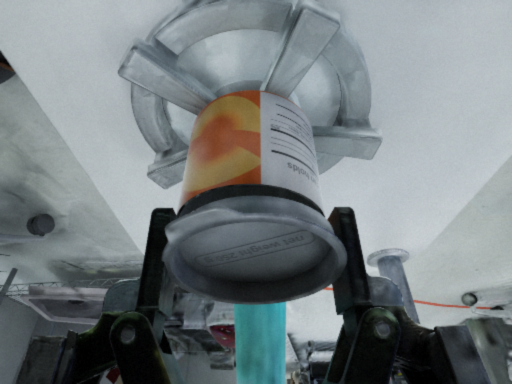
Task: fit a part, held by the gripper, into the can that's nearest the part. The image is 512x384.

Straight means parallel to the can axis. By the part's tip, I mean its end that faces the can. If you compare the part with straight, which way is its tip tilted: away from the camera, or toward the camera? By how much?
Away from the camera, 4 degrees
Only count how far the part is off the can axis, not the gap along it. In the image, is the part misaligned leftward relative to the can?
No
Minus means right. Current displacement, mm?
-1 mm
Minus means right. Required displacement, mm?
1 mm
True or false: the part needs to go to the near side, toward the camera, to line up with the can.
False
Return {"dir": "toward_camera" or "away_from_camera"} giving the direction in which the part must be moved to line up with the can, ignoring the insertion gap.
{"dir": "away_from_camera"}
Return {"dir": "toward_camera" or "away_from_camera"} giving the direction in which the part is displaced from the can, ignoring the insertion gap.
{"dir": "toward_camera"}
